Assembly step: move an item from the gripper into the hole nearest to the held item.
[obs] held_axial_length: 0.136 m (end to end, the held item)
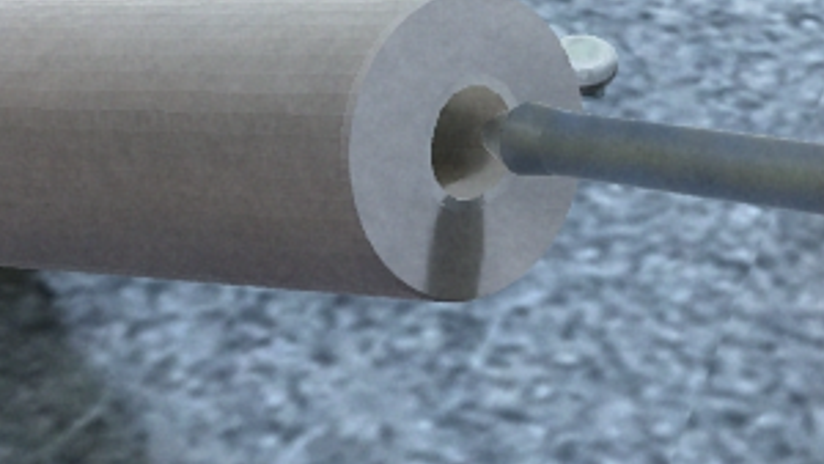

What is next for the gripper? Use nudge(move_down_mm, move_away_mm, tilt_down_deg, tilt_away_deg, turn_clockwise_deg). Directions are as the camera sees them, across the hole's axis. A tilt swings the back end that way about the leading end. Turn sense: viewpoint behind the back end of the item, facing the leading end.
nudge(0.6, 0.4, -3, 1, 0)
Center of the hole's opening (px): (472, 143)
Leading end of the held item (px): (493, 134)
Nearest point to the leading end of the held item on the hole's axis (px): (497, 143)
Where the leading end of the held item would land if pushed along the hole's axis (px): (468, 133)
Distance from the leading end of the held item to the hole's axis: 0.7 mm
